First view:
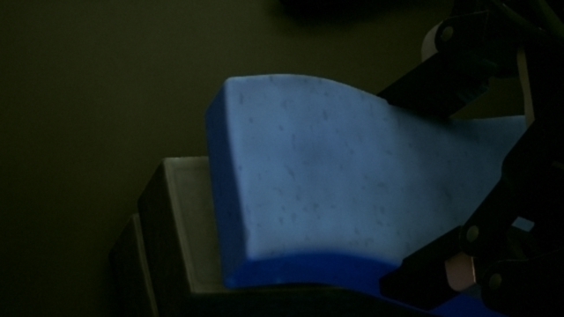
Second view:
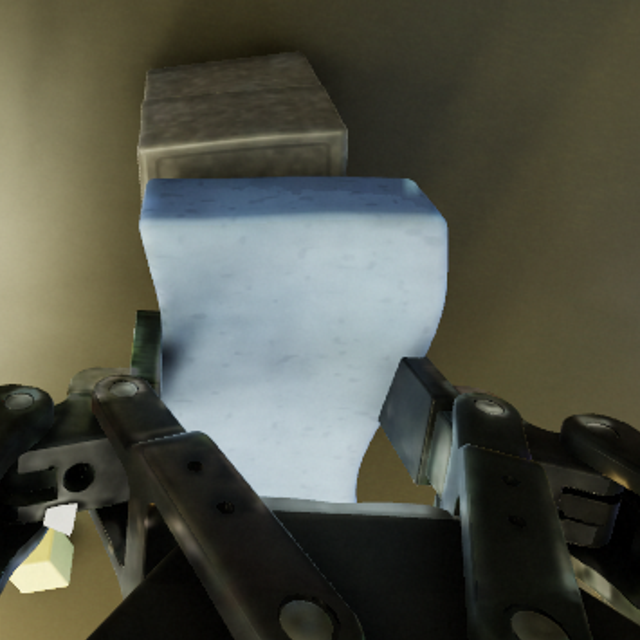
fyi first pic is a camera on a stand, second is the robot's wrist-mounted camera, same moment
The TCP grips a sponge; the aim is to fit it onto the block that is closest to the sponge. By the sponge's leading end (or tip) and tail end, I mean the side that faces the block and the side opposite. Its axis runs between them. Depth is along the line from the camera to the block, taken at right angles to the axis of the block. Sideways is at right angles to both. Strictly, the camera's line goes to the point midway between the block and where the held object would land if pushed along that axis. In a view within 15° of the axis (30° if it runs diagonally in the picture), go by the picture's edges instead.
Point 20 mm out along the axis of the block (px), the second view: (257, 386)
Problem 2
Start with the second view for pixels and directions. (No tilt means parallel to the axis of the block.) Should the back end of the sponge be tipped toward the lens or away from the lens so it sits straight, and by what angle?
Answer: Away from the lens, 3°
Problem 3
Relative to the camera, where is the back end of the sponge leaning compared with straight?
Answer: Toward the camera
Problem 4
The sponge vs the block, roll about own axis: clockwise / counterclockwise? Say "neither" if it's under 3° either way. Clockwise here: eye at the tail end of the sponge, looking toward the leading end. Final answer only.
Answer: Clockwise
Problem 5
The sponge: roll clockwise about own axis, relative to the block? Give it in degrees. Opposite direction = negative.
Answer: 9
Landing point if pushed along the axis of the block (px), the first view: (363, 227)
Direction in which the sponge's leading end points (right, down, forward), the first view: [-0.38, 0.50, 0.78]
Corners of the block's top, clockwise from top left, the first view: (160, 154), (512, 149), (553, 283), (190, 300)
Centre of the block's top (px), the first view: (360, 220)
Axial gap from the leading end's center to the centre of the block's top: 7 mm
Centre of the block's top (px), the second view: (249, 331)
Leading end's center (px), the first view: (372, 216)
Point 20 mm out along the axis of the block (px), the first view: (384, 189)
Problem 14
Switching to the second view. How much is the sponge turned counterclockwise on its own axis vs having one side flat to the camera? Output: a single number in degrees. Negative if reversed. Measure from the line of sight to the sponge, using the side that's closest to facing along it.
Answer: -15
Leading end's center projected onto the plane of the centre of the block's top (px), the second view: (258, 329)
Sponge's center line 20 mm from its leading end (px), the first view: (399, 185)
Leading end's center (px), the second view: (261, 348)
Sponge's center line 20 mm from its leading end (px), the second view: (270, 404)
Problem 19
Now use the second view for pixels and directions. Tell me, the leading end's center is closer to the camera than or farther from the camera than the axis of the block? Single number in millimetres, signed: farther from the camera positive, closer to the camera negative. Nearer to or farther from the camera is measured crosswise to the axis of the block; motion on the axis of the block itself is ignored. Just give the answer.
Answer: 0
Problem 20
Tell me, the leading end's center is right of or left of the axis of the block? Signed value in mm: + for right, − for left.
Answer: 3
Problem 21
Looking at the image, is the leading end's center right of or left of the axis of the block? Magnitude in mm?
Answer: Right, 3 mm
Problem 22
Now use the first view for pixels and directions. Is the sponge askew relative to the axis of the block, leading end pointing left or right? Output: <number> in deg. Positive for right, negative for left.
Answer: -2
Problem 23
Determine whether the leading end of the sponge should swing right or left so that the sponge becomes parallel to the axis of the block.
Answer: Right
